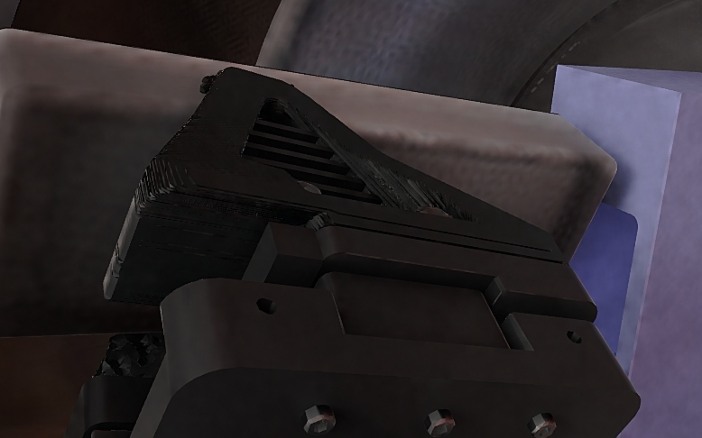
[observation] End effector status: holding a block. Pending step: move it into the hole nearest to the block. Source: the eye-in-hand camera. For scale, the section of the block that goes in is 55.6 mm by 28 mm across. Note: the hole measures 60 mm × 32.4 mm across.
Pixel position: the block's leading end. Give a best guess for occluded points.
(554, 219)

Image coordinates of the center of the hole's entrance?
(588, 297)

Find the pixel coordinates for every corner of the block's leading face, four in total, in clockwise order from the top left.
(565, 117), (623, 165), (543, 319), (496, 265)

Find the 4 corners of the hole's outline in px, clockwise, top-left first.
(570, 188), (639, 218), (606, 409), (544, 363)

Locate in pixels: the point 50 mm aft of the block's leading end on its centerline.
(414, 211)

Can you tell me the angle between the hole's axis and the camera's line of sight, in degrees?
52 degrees

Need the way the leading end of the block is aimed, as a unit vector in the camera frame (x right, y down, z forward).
[0.81, 0.03, 0.59]

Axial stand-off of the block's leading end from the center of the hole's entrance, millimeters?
13 mm

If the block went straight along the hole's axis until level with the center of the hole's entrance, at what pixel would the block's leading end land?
(589, 217)

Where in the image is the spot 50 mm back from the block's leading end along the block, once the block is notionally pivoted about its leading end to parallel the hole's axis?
(402, 227)

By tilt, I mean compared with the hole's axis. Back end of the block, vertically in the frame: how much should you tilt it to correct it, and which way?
4°, down

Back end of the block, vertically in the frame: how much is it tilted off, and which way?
4°, up

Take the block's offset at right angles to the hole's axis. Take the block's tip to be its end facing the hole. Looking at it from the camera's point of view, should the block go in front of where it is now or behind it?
behind

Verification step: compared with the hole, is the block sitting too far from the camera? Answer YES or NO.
NO

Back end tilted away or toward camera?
toward

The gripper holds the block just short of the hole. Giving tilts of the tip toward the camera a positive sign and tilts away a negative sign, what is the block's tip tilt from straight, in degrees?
-7°

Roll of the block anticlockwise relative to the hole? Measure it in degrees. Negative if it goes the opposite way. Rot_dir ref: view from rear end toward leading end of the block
-17

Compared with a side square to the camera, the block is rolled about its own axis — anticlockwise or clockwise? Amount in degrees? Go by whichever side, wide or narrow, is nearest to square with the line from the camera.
Clockwise, 31 degrees

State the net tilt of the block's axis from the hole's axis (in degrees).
8 degrees
